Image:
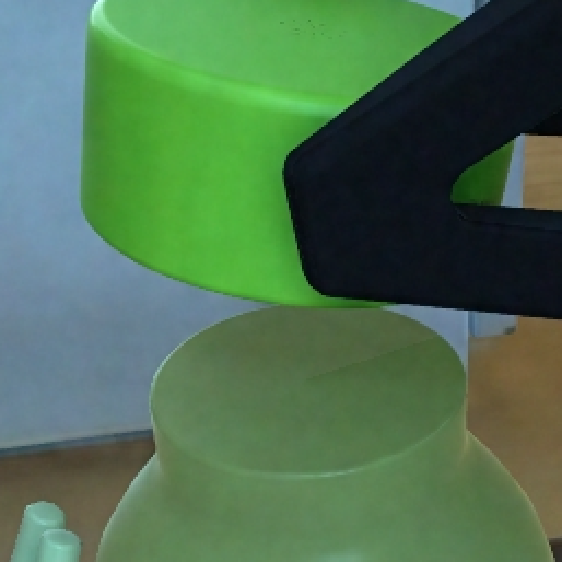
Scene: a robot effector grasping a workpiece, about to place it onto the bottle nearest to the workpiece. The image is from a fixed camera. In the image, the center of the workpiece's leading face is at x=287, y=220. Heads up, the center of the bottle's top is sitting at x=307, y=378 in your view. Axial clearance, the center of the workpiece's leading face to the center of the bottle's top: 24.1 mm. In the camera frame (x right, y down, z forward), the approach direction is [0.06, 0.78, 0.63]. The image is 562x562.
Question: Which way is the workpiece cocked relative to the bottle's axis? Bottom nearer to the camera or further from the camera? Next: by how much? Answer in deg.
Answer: 4° nearer
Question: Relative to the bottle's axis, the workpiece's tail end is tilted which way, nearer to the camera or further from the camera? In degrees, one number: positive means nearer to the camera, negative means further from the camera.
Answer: -4
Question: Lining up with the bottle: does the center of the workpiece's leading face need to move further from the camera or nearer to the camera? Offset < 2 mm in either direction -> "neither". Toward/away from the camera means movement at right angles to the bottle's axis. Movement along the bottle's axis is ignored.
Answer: Further
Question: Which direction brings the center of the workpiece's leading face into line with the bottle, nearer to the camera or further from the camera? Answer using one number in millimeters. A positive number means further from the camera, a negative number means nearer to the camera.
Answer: 3.0
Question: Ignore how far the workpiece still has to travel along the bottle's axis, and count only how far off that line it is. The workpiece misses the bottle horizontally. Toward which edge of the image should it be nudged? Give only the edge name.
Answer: right
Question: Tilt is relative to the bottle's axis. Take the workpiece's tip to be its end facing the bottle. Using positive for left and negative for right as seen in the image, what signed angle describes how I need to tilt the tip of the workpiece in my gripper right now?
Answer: -11°
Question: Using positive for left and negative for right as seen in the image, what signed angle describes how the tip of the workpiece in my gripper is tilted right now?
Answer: 11°
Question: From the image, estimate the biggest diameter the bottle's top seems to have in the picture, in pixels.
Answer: 320
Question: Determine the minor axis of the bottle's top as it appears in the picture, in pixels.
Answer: 175
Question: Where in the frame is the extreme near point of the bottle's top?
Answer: x=314, y=474
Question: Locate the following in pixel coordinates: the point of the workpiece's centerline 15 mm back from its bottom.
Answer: x=303, y=93
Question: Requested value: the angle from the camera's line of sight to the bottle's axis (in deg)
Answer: 57
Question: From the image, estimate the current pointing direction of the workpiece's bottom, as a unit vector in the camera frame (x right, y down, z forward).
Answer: [-0.13, 0.82, 0.56]
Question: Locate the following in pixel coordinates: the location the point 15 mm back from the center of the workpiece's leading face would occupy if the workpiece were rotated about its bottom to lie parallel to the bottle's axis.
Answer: x=278, y=96
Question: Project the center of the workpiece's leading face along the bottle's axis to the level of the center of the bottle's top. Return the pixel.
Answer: x=299, y=391
